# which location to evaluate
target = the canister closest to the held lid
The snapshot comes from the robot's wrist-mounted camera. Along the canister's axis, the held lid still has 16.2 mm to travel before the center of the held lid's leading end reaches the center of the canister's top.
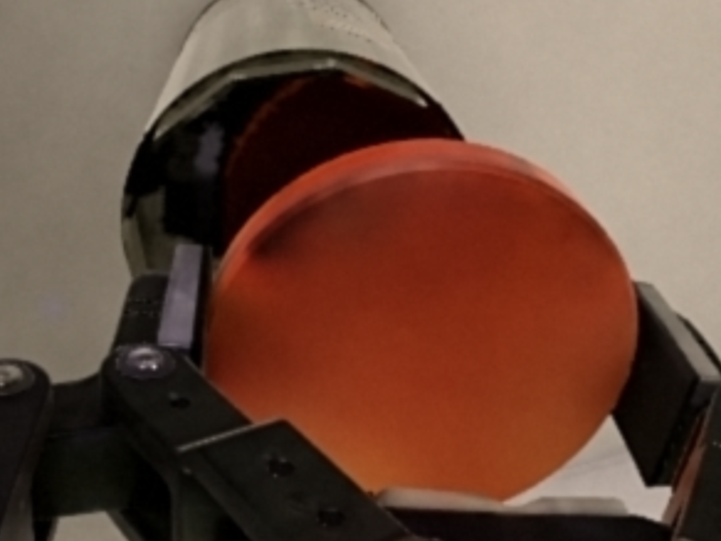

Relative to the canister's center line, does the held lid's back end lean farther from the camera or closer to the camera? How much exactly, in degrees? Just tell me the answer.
farther, 5.0°

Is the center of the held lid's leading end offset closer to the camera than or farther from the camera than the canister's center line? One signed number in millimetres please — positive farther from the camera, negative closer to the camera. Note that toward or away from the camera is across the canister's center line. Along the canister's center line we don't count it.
+14

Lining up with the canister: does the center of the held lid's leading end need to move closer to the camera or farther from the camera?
closer

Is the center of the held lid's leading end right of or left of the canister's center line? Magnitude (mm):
right, 17 mm

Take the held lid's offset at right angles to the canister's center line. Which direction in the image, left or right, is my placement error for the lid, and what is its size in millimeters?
Right, 17 mm

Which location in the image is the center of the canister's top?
(305, 248)

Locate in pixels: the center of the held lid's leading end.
(417, 337)

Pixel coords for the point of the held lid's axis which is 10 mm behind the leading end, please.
(425, 371)

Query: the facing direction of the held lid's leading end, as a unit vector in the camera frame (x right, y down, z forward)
[0.05, -0.55, 0.84]

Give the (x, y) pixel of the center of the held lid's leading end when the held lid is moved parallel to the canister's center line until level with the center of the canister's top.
(404, 295)

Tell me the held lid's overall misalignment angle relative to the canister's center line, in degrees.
5.1°
